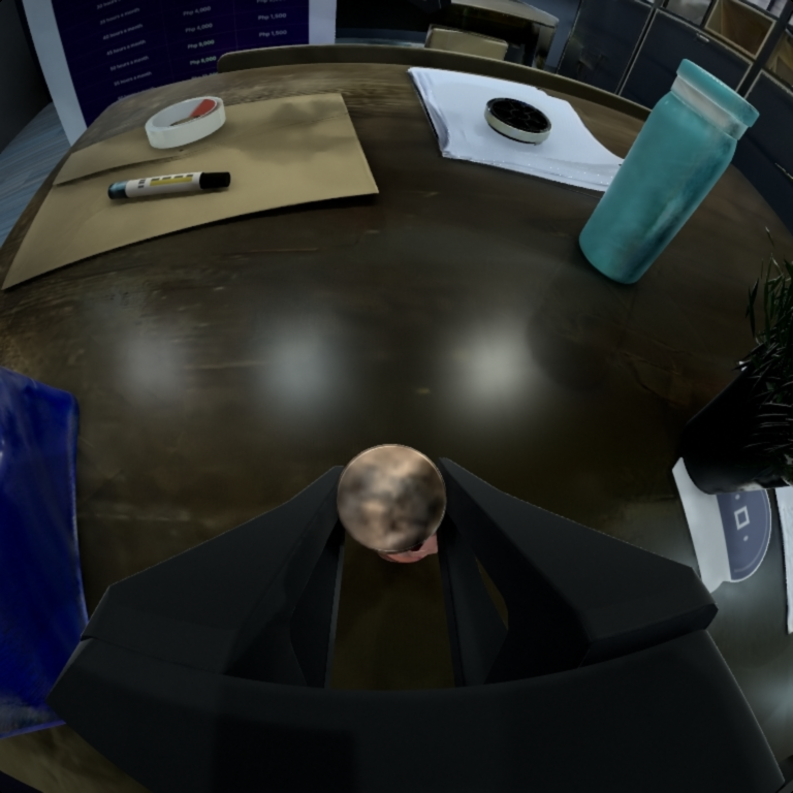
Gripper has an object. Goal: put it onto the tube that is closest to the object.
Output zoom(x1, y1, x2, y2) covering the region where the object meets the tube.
zoom(260, 420, 450, 610)
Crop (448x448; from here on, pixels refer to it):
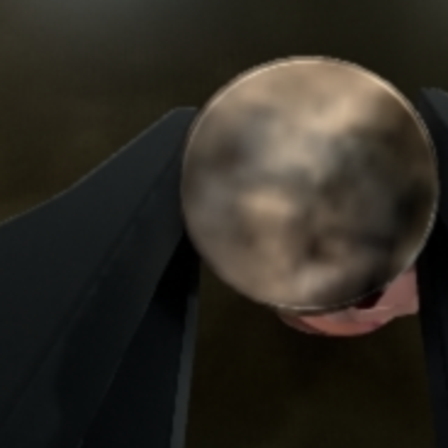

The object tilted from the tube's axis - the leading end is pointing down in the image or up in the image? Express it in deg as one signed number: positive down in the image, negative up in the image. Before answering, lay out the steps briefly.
Leading end at x=307, y=222
30 mm back along its center line: x=308, y=189
If it were straight, that would be at x=333, y=190
The difference has a component of 1.1 px up in the image
At about 9.45 px/mm, that's 1.1 / 9.45 = 0.1 mm
Its back end leans asin(0.1 / 30) = 0° that way
So: 0

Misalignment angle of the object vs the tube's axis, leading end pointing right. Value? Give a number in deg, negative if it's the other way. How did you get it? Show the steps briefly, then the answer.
Leading end at x=307, y=222
30 mm back along its center line: x=308, y=189
If it were straight, that would be at x=333, y=190
The difference has a component of 25.4 px left
At about 9.62 px/mm, that's 25.4 / 9.62 = 2.6 mm
Its back end leans asin(2.6 / 30) = 5° that way, so its leading end points right
So: 5

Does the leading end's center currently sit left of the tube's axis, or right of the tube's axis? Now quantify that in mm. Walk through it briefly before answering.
Leading end at x=307, y=222, tube at x=376, y=250
Gap along the axis ≈ 3.9 mm
Pushed straight on, it lands at x=304, y=225
Its miss has a component of 71.7 px left
Scale that way ≈ 7.11 px/mm
Offset = 71.7 / 7.11 = 10.1 mm
So: left, 10.1 mm

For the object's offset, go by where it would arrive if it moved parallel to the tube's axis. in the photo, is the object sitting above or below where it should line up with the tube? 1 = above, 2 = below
1

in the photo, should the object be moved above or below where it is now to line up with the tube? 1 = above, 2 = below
2

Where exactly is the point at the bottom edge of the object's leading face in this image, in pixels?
x=307, y=317

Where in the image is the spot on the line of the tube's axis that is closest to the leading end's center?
x=381, y=248
